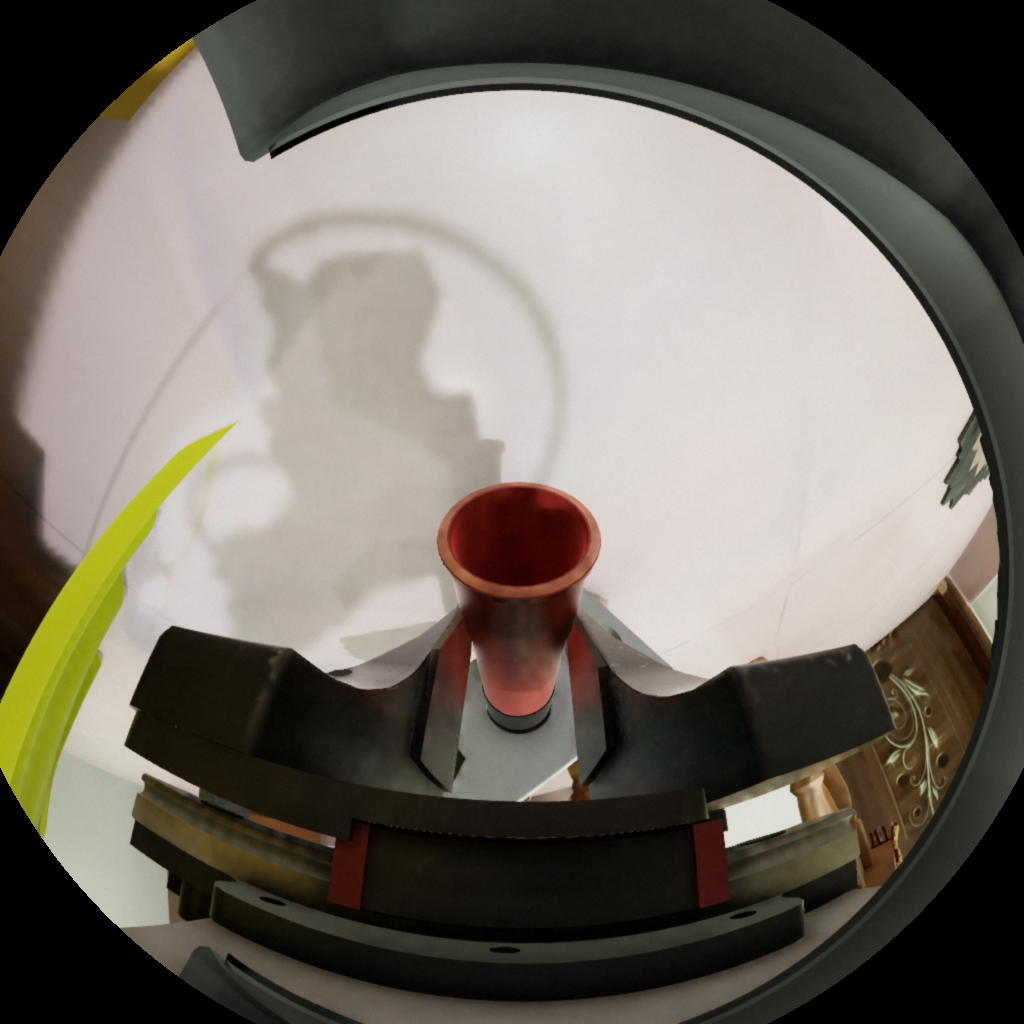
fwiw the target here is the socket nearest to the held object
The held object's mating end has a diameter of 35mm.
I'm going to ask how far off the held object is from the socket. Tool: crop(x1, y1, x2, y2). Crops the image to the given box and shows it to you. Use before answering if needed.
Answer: crop(390, 540, 640, 790)
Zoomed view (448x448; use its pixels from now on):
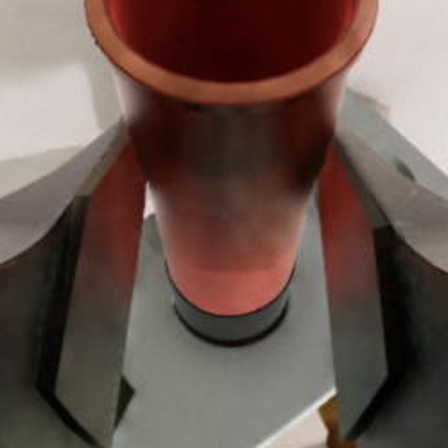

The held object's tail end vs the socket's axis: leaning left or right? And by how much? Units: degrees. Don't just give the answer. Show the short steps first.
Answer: Leading end at (230, 287)
50 mm back along its center line: (230, 214)
If it were straight, that would be at (232, 217)
The difference has a component of 2.3 px left
At about 4.13 px/mm, that's 2.3 / 4.13 = 0.6 mm
Its tail end leans asin(0.6 / 50) = 1° that way, so its leading end points right
Answer: 1 degree left

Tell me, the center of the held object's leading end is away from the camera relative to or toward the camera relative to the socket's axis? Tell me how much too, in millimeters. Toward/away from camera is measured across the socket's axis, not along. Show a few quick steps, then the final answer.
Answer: Leading end at (230, 287), socket at (231, 292)
Gap along the axis ≈ 9.6 mm
Pushed straight in, it lands at (229, 297)
Its miss has a component of 5.0 px toward the camera
Scale that way ≈ 2.89 px/mm
Offset = 5.0 / 2.89 = 1.7 mm
Answer: 1.7 mm toward

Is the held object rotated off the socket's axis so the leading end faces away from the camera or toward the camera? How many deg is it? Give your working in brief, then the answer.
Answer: Leading end at (230, 287)
50 mm back along its center line: (230, 214)
If it were straight, that would be at (232, 217)
The difference has a component of 3.3 px away from the camera
At about 3.63 px/mm, that's 3.3 / 3.63 = 0.9 mm
Its tail end leans asin(0.9 / 50) = 1° that way, so its leading end points toward the camera
Answer: 1 degree toward
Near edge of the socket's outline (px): (228, 347)
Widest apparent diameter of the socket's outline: 119 px
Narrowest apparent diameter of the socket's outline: 107 px
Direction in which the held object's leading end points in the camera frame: [0.01, 0.75, 0.66]
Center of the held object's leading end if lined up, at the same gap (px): (231, 282)
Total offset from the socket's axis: 1.8 mm
